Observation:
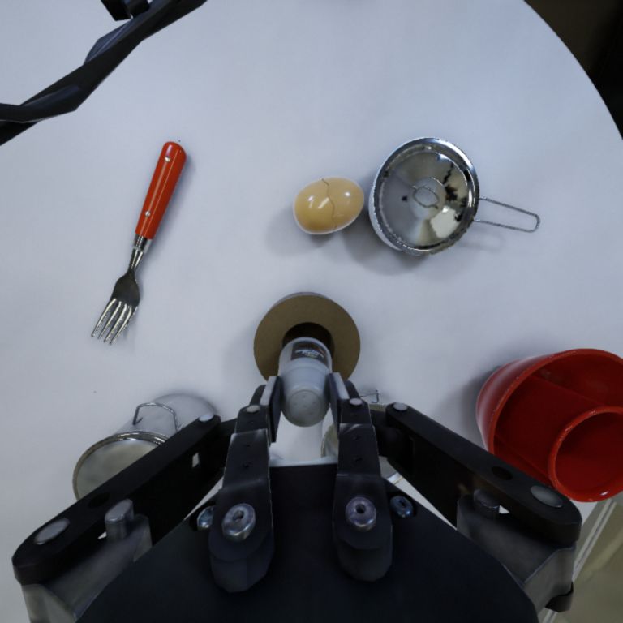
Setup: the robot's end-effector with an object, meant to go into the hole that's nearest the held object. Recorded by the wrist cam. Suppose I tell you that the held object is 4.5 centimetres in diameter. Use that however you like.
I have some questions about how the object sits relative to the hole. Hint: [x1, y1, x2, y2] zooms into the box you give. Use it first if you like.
[220, 280, 390, 450]
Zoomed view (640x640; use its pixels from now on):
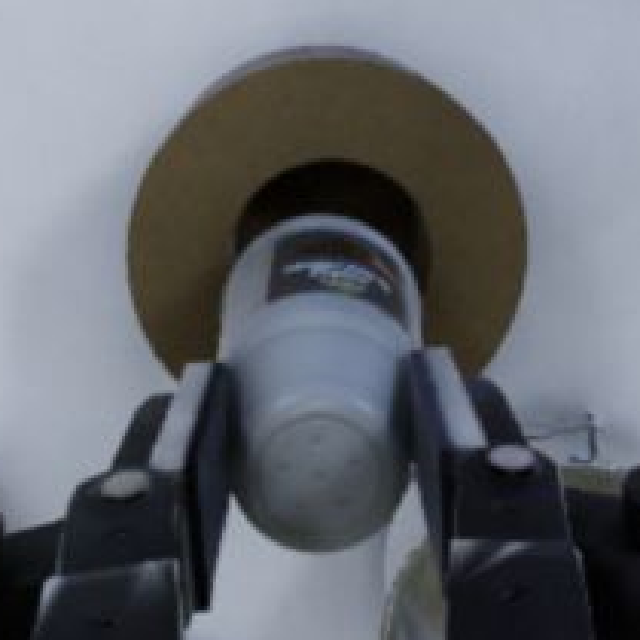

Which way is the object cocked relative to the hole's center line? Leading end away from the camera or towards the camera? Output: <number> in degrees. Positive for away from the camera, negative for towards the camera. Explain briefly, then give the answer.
If it were straight, the object would be seen about 21° from end-on
It's seen about 20° from end-on
Its tail end leans 21 - 20 = 1° towards the camera, so its leading end points away from the camera
Answer: 1

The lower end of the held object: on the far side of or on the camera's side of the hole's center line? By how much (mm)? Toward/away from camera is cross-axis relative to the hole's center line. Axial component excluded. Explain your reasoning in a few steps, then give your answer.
Leading end at (321, 308), hole at (330, 258)
Gap along the axis ≈ 9.5 mm
Pushed straight in, it lands at (319, 293)
Its miss has a component of 32.5 px away from the camera
Scale that way ≈ 3.98 px/mm
Offset = 32.5 / 3.98 = 8.2 mm
Answer: Far side, 8.2 mm

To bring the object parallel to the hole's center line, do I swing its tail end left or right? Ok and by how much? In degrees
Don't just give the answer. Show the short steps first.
Leading end at (321, 308)
50 mm back along its center line: (319, 408)
If it were straight, that would be at (334, 413)
The difference has a component of 14.3 px left
At about 5.75 px/mm, that's 14.3 / 5.75 = 2.5 mm
Its tail end leans asin(2.5 / 50) = 3° that way, so its leading end points right
Answer: Right, 3 degrees

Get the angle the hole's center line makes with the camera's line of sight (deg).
18 degrees

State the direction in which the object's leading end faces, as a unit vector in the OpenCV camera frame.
[-0.02, -0.14, 0.99]
